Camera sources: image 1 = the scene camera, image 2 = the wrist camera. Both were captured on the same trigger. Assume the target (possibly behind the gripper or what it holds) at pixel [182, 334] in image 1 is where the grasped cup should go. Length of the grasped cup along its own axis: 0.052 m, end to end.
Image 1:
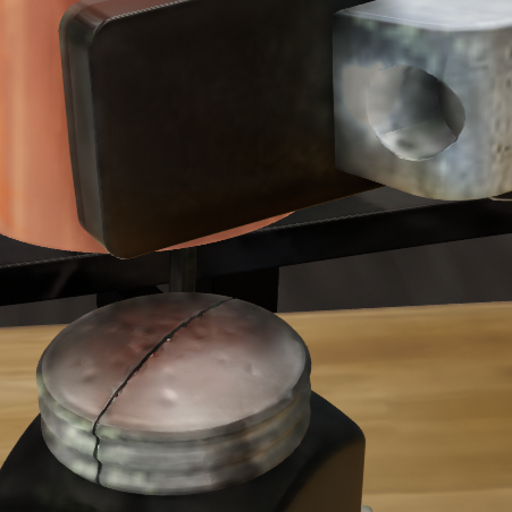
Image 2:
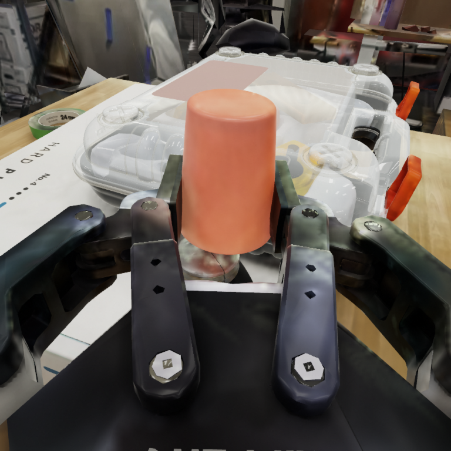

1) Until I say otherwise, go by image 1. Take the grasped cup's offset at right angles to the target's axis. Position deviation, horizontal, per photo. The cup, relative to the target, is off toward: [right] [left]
Left
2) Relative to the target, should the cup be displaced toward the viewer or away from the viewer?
Toward the viewer
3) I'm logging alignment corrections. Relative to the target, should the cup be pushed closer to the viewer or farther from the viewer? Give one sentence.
It should be pushed closer to the viewer.
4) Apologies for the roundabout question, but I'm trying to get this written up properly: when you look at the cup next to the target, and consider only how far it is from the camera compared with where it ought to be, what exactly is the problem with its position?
It's too far from the camera
